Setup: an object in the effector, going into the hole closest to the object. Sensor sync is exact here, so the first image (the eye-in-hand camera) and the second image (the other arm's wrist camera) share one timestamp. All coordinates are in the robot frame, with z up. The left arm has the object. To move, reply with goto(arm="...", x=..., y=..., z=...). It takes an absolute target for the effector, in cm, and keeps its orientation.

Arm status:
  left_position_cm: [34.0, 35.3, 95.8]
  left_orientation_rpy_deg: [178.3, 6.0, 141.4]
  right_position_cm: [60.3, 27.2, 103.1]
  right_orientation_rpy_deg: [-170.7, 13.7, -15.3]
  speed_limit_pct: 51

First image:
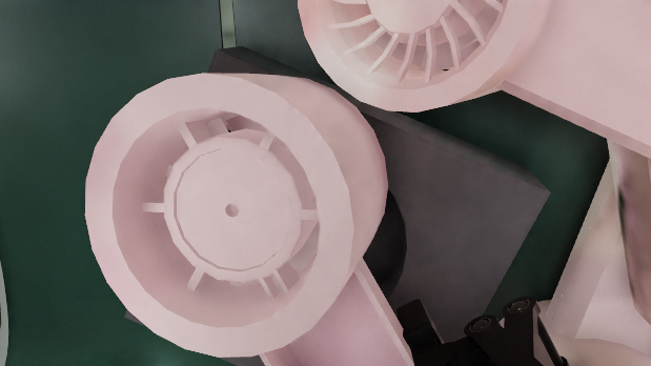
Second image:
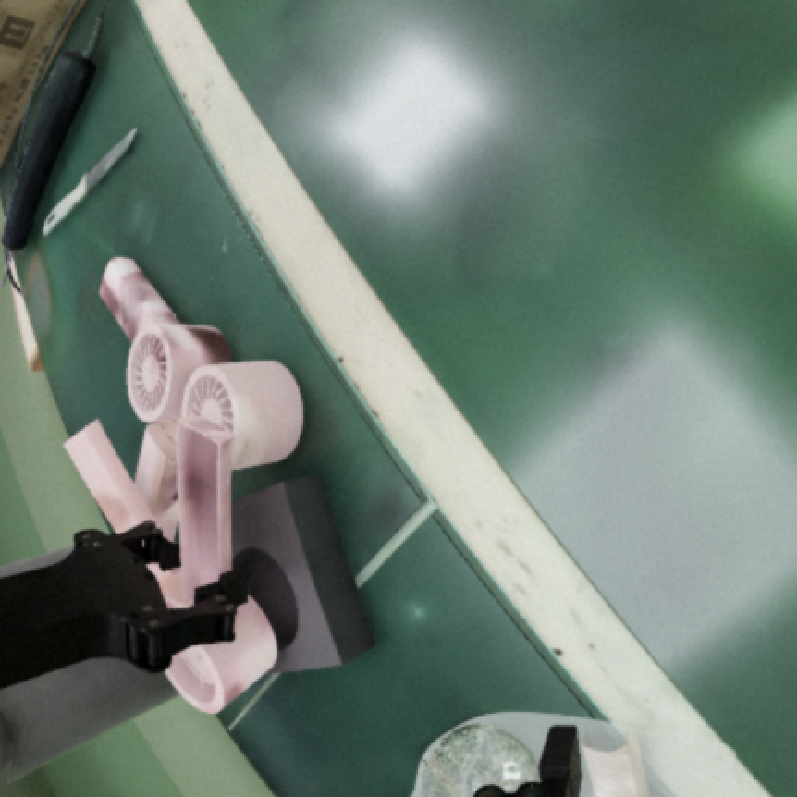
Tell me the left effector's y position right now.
35.3 cm
